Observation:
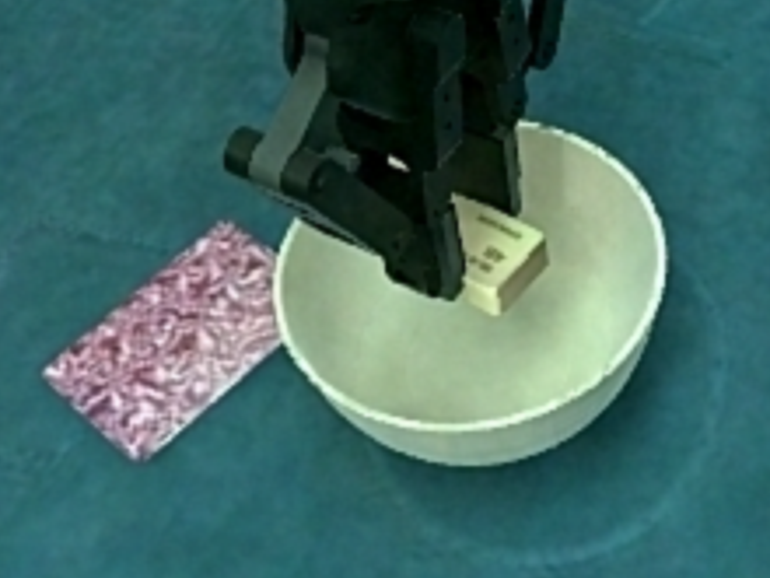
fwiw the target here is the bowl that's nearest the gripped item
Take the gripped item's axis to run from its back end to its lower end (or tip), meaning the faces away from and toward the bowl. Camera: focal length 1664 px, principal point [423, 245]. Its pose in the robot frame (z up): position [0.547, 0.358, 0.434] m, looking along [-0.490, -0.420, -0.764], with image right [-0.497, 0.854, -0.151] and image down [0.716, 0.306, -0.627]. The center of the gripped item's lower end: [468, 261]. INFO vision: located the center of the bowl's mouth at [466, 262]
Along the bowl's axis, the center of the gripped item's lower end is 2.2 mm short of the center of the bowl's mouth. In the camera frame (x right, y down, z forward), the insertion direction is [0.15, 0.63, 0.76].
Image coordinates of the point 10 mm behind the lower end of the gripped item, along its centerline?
[463, 239]
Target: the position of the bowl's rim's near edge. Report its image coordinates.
[499, 417]
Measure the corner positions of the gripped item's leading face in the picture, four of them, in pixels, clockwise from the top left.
[438, 205], [552, 262], [499, 321], [385, 260]
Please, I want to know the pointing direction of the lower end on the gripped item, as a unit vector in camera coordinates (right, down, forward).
[0.16, 0.64, 0.75]
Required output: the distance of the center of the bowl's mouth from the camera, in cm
48.8 cm
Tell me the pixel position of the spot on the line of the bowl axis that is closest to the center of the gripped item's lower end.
[465, 257]
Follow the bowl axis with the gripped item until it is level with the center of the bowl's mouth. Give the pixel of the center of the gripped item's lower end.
[469, 266]
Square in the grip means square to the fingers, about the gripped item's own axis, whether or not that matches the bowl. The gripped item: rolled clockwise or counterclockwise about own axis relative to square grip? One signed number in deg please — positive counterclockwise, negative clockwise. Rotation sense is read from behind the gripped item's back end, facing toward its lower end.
-7
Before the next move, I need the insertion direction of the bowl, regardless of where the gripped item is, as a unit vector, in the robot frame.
[0.00, 0.00, -1.00]
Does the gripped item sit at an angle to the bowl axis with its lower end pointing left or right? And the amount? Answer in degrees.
1 degree right
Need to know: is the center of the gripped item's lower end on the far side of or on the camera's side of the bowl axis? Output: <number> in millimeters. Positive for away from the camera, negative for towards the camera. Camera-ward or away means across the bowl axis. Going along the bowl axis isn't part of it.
-1.5
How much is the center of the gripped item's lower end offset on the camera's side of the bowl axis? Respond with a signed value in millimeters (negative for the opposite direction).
1.5
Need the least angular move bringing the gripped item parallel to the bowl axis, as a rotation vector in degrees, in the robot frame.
[-1, 1, 0]
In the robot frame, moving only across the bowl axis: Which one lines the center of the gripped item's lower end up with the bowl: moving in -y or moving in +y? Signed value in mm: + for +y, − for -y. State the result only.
-1.4
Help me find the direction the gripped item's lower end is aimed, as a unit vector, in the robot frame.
[0.01, 0.02, -1.00]
